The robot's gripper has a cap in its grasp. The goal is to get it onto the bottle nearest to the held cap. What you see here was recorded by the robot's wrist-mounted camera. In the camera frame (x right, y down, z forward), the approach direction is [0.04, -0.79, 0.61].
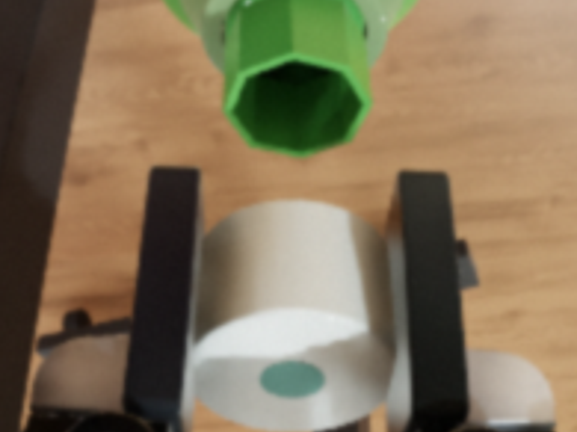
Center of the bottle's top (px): [297, 108]
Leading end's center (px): [293, 266]
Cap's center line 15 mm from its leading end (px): [292, 347]
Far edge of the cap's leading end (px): [294, 326]
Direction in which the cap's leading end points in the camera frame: [0.07, -0.72, 0.69]
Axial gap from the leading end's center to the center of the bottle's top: 27.0 mm
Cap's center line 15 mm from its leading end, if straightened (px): [294, 353]
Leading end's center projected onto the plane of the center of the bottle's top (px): [290, 135]

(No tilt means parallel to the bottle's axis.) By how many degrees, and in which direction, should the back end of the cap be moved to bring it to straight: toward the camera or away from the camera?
6°, away from the camera

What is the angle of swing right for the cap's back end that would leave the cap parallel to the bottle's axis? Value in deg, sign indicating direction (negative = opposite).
1

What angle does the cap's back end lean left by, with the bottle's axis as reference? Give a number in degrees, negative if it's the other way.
1

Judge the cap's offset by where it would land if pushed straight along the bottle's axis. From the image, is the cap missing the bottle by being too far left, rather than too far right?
Yes

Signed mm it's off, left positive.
1.4 mm

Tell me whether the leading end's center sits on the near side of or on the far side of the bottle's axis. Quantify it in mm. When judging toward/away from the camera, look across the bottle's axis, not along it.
6.6 mm to the far side
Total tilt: 6°
